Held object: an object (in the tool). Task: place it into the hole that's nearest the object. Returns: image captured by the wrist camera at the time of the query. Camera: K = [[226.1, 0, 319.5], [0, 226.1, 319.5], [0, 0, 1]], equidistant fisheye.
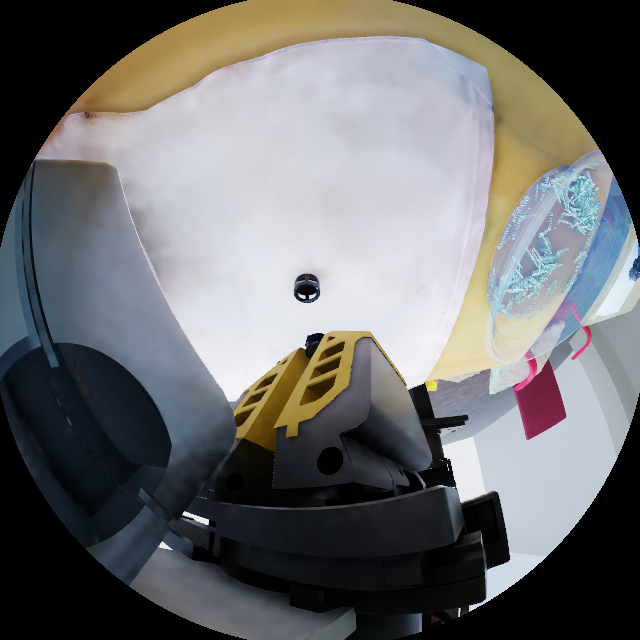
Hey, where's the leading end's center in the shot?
(318, 342)
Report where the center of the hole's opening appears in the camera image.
(306, 293)
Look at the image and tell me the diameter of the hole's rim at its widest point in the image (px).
22 px
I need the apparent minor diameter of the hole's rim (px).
17 px
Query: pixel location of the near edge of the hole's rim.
(306, 284)
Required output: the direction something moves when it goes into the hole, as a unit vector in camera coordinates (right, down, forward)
[-0.02, -0.72, 0.69]
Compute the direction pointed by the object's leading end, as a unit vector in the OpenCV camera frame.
[0.00, -0.63, 0.78]
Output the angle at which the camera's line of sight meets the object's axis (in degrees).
44.6°
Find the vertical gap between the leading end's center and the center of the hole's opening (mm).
34.0 mm
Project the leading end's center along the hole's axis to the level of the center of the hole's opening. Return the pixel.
(317, 298)
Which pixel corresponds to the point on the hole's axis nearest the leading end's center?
(305, 337)
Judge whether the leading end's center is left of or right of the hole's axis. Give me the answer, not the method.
right
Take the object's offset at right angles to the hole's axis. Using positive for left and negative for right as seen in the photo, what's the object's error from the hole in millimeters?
-6.5 mm
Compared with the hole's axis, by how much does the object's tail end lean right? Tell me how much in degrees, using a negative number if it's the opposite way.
-1.6
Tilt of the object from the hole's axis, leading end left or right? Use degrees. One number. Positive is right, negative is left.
1.6
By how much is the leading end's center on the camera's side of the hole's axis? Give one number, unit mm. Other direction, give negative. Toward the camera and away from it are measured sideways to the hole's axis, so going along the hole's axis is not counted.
-3.5
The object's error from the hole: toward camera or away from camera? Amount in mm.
Away from camera, 3.5 mm.
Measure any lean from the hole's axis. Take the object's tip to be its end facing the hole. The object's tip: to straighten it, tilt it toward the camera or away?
Toward, by 7.2°.
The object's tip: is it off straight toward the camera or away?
Away, by 7.2°.
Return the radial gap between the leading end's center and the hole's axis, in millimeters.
7.3 mm
